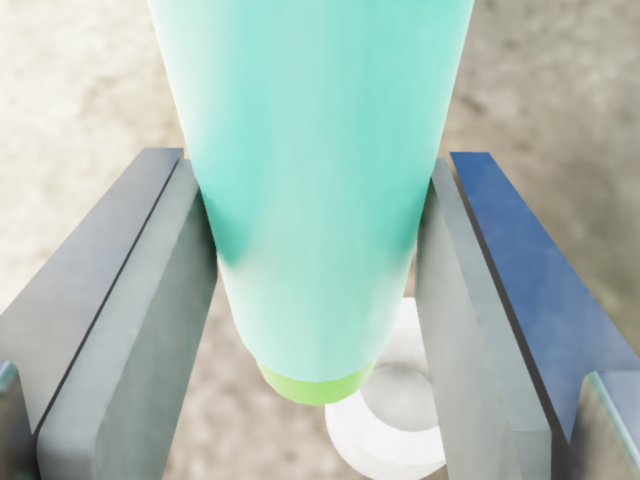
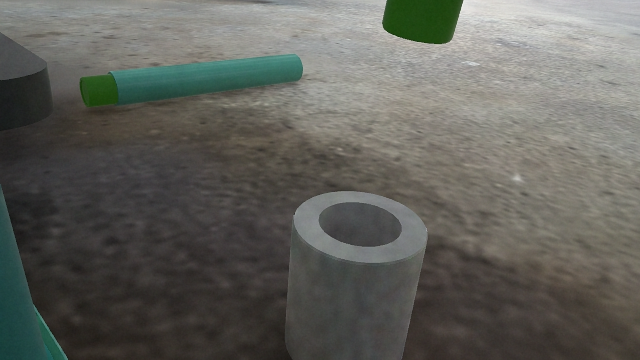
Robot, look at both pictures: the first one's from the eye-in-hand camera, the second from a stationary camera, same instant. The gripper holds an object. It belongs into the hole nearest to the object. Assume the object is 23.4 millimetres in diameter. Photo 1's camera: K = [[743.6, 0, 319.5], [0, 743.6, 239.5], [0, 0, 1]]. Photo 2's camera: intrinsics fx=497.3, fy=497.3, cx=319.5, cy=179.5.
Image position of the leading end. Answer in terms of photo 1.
[316, 347]
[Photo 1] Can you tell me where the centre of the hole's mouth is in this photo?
[410, 378]
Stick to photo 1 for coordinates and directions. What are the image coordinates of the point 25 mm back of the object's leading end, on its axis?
[315, 282]
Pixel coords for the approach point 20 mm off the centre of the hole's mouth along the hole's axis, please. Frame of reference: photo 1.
[421, 357]
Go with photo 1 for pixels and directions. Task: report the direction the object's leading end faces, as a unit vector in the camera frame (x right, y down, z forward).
[0.00, 0.47, 0.88]
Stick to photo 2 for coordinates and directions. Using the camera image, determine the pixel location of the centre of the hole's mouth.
[360, 222]
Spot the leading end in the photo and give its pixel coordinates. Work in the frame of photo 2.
[416, 33]
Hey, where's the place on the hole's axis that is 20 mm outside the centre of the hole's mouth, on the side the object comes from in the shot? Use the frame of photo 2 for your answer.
[368, 160]
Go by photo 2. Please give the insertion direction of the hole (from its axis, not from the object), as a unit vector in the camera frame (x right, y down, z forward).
[-0.08, 0.89, 0.45]
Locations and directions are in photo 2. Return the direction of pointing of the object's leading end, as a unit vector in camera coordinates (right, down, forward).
[-0.15, 0.85, 0.51]
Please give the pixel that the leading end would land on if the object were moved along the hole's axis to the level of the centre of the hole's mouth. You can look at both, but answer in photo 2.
[389, 194]
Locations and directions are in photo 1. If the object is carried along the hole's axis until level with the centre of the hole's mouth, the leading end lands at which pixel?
[318, 403]
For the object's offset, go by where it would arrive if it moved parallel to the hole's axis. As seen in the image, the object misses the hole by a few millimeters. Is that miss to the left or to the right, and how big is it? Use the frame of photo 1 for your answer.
To the left, 21 mm
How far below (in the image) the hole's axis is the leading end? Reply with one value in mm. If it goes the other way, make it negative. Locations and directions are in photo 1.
6
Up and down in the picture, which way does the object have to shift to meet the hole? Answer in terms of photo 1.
Up
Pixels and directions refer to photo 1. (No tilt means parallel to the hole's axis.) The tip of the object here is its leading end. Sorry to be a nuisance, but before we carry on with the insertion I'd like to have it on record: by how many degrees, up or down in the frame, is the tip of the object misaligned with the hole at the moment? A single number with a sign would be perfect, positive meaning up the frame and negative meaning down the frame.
-6°
